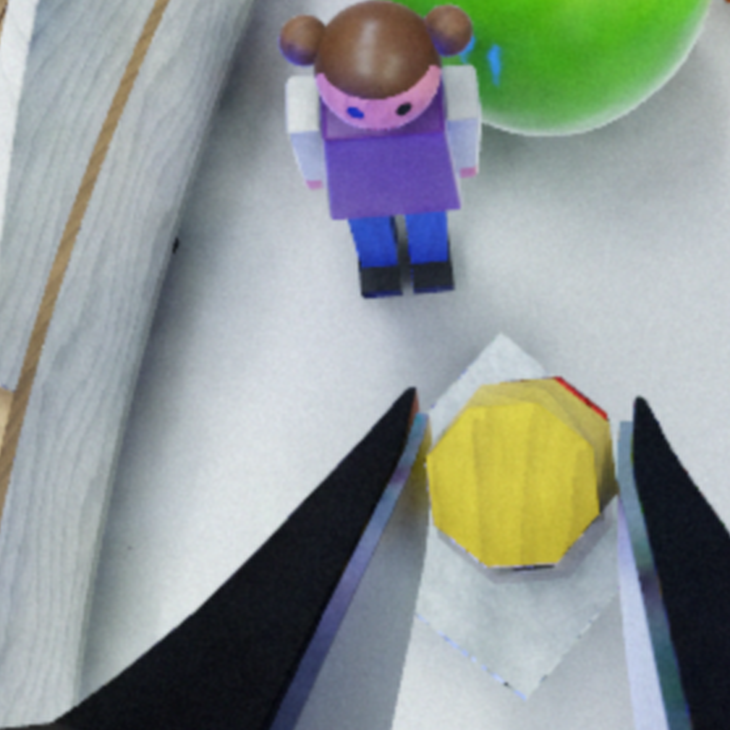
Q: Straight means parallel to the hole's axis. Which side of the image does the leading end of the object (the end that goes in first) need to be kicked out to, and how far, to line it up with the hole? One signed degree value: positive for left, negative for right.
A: 9°

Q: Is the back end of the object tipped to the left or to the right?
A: left

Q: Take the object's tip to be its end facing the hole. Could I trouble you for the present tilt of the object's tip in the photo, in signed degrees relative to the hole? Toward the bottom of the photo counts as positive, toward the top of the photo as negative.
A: -14°

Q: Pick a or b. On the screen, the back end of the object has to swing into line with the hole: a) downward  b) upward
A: b

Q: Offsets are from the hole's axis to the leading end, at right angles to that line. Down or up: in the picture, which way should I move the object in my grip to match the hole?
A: down

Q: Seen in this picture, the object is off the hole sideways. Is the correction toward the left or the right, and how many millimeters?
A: Toward the left, 1.0 mm
